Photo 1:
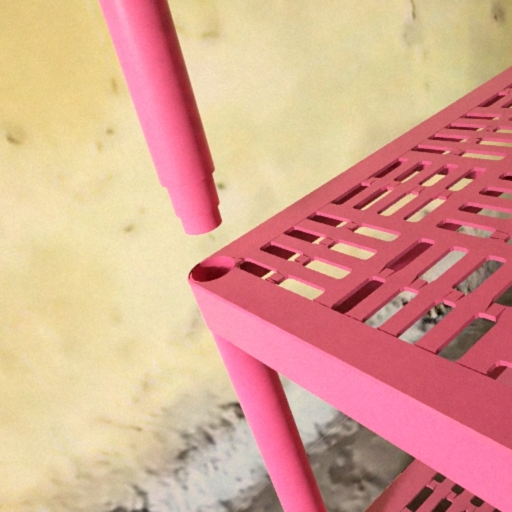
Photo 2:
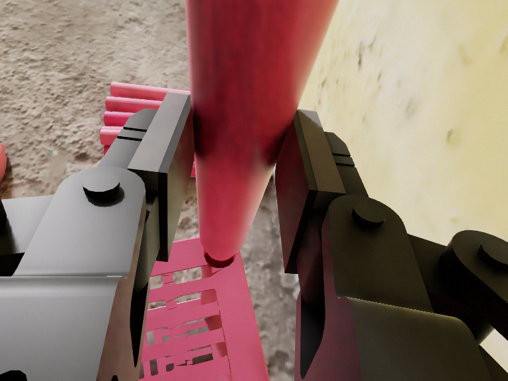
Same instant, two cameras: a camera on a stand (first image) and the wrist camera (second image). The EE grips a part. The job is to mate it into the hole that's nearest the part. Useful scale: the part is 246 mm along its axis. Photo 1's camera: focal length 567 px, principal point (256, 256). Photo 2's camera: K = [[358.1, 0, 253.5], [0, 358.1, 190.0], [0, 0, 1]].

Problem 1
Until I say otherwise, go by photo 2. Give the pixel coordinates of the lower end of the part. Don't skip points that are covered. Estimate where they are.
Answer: (221, 245)

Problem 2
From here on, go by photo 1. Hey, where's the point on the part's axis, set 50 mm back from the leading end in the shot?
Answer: (169, 118)

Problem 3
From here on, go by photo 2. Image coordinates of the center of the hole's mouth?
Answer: (220, 252)

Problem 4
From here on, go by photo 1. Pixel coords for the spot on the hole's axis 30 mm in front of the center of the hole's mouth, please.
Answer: (191, 213)

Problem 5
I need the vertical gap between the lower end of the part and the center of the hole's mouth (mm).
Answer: 23 mm

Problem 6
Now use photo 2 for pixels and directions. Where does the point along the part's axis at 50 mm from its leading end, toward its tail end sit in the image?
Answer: (225, 219)

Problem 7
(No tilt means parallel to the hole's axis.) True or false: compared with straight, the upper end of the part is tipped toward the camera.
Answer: True

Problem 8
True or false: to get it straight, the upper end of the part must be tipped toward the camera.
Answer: False

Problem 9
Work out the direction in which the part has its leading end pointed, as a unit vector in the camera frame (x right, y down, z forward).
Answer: [-0.12, 0.39, 0.91]

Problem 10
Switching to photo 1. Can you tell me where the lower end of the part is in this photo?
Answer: (203, 225)

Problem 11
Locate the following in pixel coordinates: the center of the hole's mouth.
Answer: (213, 269)

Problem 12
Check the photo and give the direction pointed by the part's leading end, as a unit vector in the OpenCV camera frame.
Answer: [0.23, 0.85, 0.47]

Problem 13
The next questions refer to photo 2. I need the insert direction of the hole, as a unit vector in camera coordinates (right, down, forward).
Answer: [-0.14, 0.43, 0.89]

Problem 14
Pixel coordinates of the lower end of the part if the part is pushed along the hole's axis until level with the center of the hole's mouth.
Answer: (219, 256)

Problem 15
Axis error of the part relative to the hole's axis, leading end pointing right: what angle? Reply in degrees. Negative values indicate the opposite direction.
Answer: +0.3

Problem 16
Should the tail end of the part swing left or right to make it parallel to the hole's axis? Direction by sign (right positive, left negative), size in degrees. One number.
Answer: +0.3

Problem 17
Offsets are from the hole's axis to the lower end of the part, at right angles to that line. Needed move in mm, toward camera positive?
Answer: -3 mm

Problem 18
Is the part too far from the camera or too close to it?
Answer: Too close to the camera, by 3 mm.

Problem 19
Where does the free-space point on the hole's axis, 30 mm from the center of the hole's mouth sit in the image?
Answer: (222, 237)

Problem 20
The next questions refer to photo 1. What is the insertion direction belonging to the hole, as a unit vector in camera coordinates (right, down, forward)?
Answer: [0.28, 0.84, 0.47]

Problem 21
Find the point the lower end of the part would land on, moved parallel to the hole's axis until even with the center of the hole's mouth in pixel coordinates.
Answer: (218, 267)

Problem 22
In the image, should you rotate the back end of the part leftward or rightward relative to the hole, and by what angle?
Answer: Leftward, 3.1°

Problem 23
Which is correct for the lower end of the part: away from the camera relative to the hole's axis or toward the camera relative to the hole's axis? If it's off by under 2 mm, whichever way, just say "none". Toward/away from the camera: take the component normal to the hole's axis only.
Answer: none
